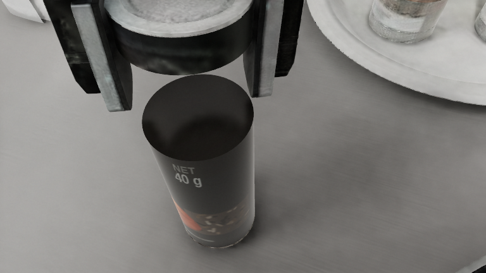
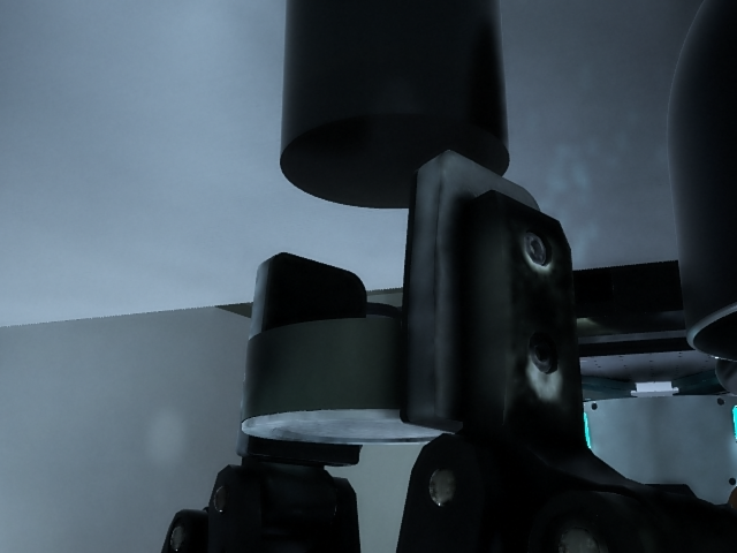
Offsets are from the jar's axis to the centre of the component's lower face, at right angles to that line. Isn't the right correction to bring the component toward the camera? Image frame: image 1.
Yes

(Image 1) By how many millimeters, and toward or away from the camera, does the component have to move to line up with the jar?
5.0 mm toward the camera.

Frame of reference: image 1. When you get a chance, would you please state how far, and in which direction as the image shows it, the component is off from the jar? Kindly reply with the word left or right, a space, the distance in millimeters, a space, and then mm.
right 1.3 mm

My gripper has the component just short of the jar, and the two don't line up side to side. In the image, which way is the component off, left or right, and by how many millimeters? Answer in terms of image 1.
Right, 1.3 mm

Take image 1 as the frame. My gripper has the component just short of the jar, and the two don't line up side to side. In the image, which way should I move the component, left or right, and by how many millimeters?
Left, 1.3 mm

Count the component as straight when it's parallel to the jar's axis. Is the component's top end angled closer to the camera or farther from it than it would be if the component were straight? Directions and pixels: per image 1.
It's angled farther from the camera.

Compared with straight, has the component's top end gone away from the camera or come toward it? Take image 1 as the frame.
Away

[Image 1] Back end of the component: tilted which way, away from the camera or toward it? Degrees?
Away from the camera, 3°

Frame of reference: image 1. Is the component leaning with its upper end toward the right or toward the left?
Its upper end is leaning toward the right.

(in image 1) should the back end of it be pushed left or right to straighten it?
left
